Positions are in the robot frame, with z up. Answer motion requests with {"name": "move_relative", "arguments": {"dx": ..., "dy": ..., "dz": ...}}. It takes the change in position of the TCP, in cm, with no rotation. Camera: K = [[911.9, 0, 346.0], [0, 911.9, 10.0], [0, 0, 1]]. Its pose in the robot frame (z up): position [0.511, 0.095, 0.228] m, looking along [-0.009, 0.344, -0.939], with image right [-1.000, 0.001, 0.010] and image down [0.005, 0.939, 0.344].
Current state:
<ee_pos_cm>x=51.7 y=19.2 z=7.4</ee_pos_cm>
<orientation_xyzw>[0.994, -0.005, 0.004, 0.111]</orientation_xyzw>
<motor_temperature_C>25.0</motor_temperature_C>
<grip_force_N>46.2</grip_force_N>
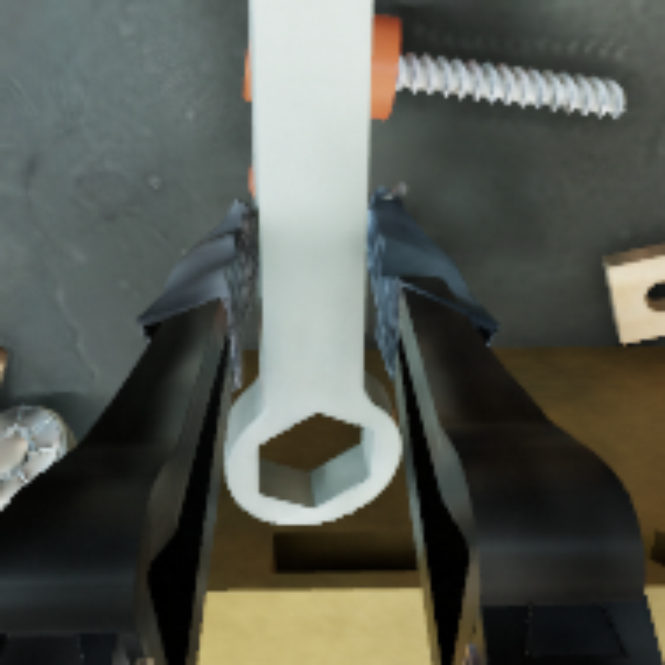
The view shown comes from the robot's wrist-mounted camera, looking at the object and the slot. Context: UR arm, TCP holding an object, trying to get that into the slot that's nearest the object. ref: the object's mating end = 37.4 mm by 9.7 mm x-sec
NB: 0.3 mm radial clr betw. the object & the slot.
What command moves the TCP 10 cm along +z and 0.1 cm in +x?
{"name": "move_relative", "arguments": {"dx": 0.1, "dy": 0.0, "dz": 10.0}}
